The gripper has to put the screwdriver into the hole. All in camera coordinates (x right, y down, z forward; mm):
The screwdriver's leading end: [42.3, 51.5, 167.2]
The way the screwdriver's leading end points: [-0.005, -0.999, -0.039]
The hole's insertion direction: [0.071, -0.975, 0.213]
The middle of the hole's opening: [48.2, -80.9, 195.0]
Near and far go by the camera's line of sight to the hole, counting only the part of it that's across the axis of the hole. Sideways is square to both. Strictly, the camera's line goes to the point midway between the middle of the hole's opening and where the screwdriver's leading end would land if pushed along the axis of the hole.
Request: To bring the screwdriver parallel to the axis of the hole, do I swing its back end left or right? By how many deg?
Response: left, 0.8°

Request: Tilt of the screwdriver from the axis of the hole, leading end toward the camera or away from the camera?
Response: toward

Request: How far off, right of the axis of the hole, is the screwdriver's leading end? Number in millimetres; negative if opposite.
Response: 3.4

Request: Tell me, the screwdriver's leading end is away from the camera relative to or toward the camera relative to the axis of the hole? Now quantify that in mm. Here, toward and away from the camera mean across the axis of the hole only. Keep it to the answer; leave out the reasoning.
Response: away, 2.0 mm
